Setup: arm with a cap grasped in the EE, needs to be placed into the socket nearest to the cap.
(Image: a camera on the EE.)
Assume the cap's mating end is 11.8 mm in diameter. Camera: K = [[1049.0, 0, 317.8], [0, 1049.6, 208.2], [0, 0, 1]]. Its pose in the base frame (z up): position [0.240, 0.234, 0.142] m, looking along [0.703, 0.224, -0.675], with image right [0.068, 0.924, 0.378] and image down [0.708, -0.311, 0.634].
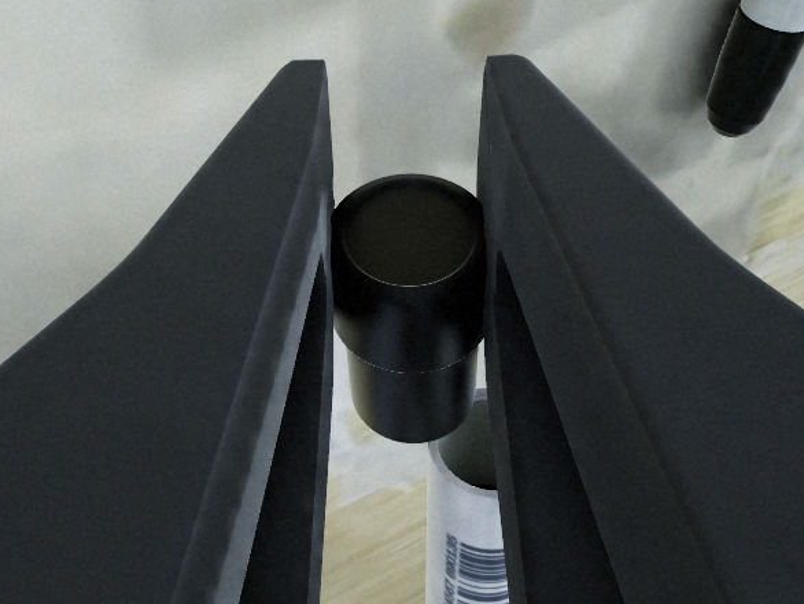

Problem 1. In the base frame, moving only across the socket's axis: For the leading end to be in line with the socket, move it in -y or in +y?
+y
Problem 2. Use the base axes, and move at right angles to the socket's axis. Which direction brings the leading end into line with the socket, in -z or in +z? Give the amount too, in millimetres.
-z, 1 mm
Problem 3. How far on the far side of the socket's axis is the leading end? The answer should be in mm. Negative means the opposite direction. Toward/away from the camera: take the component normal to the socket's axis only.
-6
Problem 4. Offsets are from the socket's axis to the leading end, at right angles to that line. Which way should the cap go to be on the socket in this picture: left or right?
right
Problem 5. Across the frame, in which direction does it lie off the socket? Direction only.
left
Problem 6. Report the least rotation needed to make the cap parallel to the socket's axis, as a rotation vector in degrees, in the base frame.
[0, -4, -2]
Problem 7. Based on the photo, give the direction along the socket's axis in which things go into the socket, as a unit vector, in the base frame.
[1.00, 0.00, 0.00]
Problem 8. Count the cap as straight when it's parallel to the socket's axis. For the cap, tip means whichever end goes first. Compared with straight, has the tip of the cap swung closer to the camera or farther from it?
farther
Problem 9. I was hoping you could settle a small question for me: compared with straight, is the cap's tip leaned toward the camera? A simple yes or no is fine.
No
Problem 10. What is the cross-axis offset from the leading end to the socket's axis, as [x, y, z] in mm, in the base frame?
[0.0, 10.2, -1.2]
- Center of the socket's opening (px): (492, 440)
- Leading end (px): (412, 390)
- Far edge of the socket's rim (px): (493, 394)
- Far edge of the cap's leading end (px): (416, 338)
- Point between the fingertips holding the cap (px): (404, 119)
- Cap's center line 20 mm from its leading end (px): (409, 262)
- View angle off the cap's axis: 31°
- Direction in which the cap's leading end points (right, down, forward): [0.08, 0.65, 0.76]
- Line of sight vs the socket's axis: 33°
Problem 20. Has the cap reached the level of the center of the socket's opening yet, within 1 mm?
No
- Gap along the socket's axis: 17 mm
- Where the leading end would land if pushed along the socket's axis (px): (413, 483)
